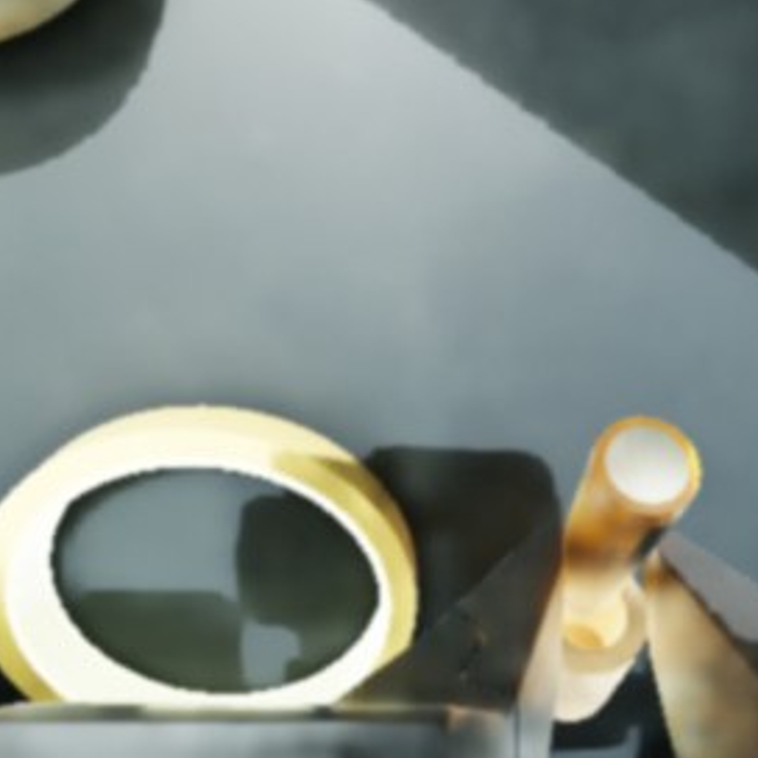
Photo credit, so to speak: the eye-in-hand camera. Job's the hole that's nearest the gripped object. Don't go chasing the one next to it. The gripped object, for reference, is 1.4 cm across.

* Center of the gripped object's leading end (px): (583, 579)
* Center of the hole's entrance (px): (591, 613)
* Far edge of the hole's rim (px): (602, 581)
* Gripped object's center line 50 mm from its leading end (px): (647, 464)
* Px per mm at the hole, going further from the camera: 4.7
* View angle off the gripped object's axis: 19 deg
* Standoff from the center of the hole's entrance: 10.4 mm
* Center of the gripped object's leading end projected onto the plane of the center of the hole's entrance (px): (578, 597)
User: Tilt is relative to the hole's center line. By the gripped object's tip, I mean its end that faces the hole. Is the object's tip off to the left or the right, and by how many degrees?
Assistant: The left, 4°
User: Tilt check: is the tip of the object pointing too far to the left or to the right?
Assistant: left
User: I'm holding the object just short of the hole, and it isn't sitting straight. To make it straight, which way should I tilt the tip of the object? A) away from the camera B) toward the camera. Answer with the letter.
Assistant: B
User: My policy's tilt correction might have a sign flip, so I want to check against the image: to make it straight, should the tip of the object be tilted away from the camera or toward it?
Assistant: The tip should be tilted toward the camera.
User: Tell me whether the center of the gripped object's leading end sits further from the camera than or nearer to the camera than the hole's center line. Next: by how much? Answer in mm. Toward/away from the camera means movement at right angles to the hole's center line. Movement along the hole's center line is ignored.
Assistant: Further, 2.2 mm
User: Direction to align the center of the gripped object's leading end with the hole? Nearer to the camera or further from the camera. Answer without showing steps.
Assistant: Nearer
